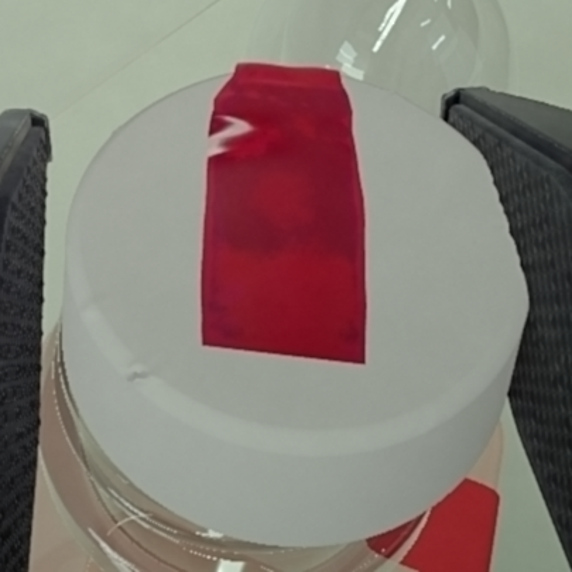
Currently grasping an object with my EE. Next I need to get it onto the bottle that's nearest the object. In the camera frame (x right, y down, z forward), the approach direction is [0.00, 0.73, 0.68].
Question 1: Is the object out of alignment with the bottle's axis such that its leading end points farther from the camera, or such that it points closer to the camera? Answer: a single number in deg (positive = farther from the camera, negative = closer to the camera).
1
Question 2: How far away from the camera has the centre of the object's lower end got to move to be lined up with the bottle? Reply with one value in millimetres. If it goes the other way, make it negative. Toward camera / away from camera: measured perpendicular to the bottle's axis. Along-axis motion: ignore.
0
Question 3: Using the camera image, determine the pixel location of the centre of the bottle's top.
[247, 325]
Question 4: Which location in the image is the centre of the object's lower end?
[283, 321]
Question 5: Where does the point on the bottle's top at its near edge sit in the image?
[223, 515]
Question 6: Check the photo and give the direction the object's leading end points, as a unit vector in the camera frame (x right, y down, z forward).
[0.01, 0.72, 0.69]
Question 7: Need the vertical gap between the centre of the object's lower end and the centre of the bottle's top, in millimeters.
2
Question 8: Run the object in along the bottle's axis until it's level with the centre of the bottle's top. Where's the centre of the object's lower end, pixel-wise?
[282, 332]
